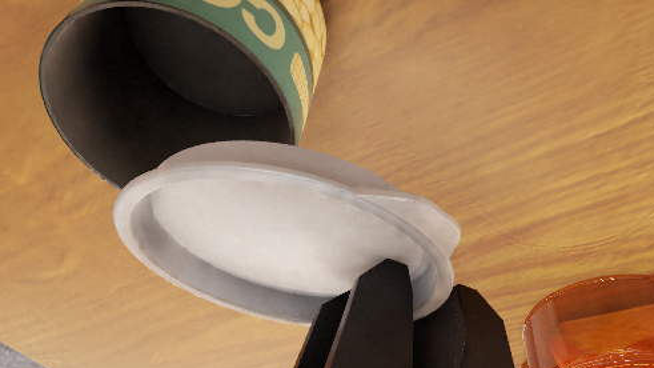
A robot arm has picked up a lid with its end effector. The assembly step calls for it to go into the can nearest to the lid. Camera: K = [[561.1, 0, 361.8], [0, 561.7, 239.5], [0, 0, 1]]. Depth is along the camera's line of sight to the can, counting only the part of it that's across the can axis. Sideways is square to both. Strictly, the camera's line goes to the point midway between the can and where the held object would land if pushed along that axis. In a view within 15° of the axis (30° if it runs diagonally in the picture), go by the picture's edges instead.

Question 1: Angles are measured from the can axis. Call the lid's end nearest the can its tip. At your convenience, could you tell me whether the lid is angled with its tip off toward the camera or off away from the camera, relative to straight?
Toward

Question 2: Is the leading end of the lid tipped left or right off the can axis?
Left

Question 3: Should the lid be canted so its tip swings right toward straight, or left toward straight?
Right

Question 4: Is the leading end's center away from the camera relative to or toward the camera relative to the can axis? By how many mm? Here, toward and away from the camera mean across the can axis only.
Toward, 17.8 mm

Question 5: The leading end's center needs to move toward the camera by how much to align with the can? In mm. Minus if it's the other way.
-17.8
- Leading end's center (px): [293, 231]
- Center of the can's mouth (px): [171, 125]
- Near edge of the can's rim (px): [199, 22]
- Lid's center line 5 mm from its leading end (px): [288, 252]
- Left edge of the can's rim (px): [43, 71]
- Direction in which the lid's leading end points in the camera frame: [0.15, -0.87, 0.47]

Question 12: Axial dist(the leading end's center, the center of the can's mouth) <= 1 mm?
No
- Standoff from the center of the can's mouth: 34.9 mm
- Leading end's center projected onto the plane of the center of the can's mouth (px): [319, 130]
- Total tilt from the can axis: 15°
